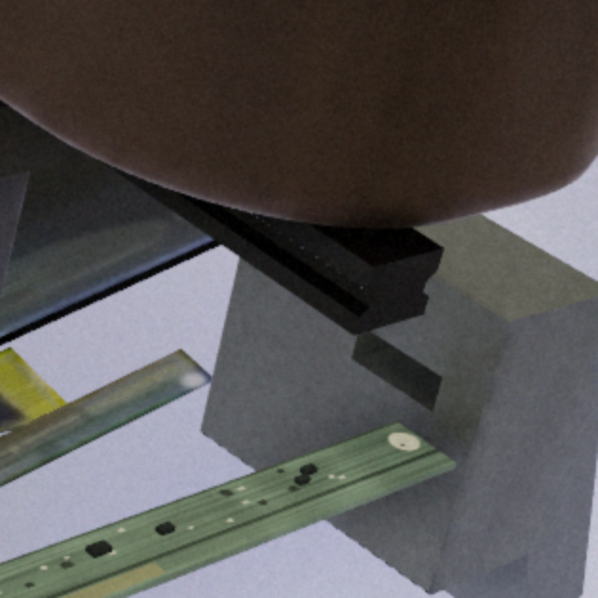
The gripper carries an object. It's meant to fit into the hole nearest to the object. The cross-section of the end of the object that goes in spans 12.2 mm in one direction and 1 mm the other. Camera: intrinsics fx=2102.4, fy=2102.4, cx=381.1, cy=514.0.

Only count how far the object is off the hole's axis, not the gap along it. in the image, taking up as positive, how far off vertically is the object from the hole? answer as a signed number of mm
-12 mm
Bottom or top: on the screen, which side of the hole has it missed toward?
bottom
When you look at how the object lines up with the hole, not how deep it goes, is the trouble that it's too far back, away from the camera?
No
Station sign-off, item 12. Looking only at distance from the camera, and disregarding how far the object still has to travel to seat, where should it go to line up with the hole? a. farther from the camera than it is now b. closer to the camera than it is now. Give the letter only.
a
